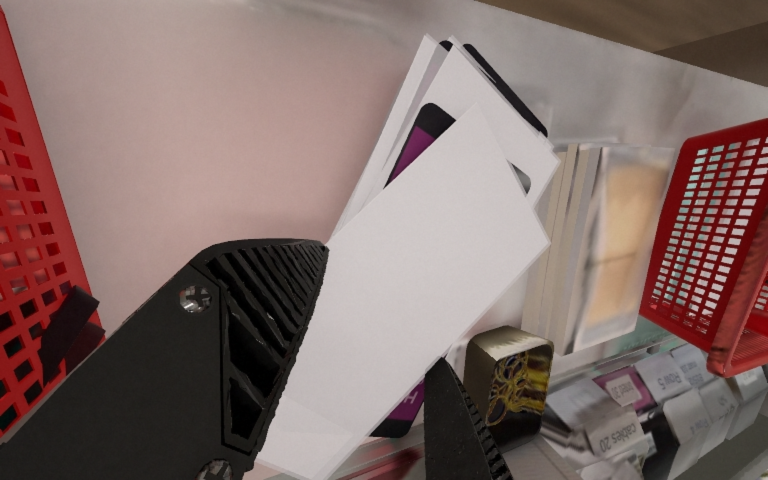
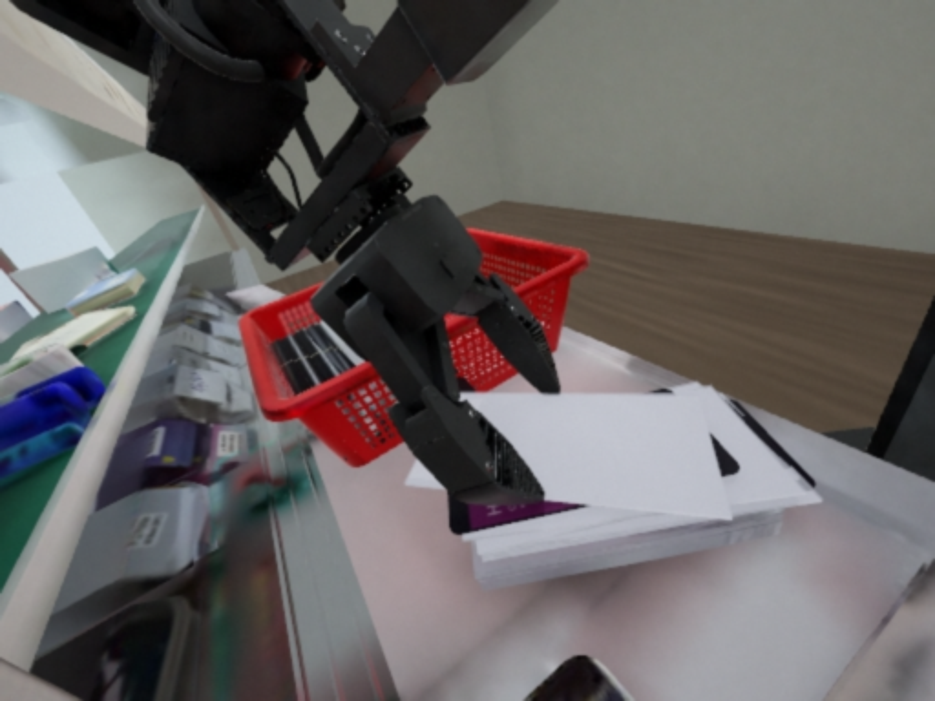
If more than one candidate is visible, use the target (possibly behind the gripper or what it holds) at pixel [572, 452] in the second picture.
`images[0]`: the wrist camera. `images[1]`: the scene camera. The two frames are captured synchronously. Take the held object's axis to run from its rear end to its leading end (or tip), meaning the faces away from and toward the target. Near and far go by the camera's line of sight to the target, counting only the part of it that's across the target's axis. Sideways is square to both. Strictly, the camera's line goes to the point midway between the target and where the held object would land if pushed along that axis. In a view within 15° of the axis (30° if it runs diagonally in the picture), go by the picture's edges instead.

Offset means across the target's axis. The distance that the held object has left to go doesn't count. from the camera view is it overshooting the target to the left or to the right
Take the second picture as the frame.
to the left

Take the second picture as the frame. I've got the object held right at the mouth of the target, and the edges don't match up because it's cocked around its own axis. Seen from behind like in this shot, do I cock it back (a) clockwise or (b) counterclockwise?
b

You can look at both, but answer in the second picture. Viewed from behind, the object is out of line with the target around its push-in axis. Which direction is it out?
Clockwise

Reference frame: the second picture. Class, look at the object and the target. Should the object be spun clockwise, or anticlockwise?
anticlockwise

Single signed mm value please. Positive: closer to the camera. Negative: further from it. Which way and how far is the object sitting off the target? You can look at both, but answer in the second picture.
-8.4

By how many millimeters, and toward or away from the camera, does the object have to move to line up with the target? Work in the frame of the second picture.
8.4 mm toward the camera.
